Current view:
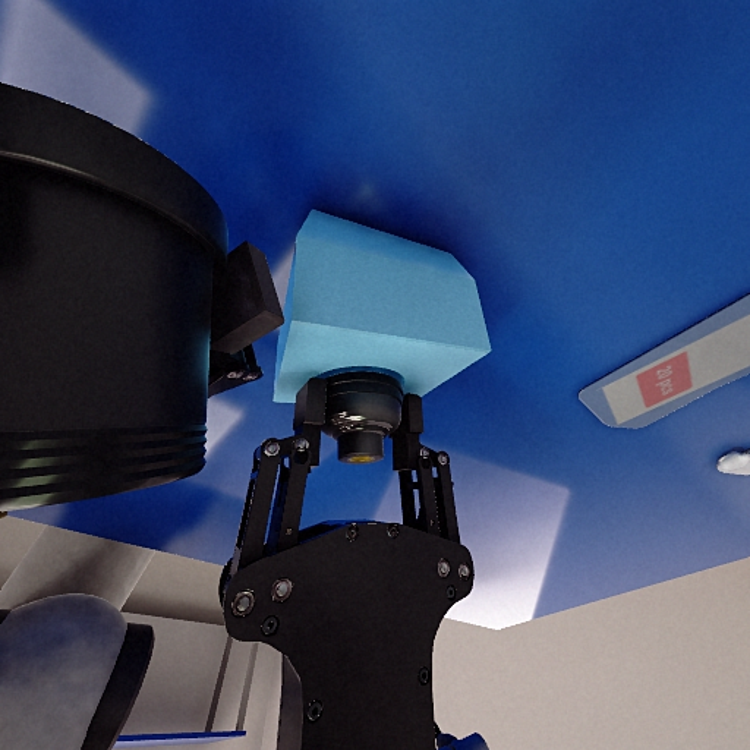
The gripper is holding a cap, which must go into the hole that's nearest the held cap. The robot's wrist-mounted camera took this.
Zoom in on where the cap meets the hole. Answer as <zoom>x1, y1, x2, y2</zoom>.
<zoom>270, 330, 480, 540</zoom>
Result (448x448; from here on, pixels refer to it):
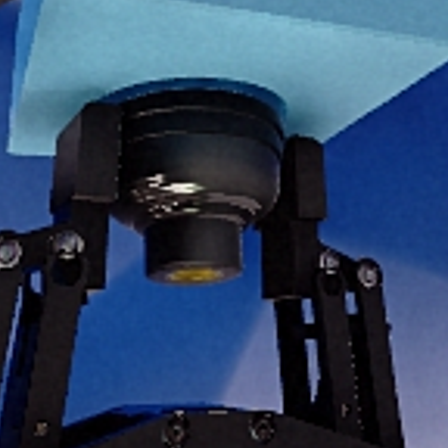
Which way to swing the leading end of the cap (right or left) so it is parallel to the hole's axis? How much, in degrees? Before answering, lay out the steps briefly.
Leading end at (189, 131)
30 mm back along its center line: (194, 269)
If it were straight, that would be at (194, 272)
The difference has a component of 0.3 px left
At about 5.05 px/mm, that's 0.3 / 5.05 = 0.1 mm
Its back end leans asin(0.1 / 30) = 0° that way
Answer: 0°
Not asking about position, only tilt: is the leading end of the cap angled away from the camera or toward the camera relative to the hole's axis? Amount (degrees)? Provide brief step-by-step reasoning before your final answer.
If it were straight, the cap would be seen about 70° from end-on
It's seen about 65° from end-on
Its back end leans 70 - 65 = 5° toward the camera, so its leading end points away from the camera
Answer: Away, 5°
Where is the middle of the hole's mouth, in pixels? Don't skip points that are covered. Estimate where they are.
(188, 119)
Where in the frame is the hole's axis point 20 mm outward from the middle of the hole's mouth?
(191, 211)
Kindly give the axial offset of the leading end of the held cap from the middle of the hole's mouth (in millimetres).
1.7 mm
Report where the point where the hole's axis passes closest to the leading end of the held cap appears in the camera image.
(188, 126)
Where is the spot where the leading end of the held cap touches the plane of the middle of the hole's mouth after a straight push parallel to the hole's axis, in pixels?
(188, 124)
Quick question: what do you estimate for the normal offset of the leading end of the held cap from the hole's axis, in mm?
2.8 mm
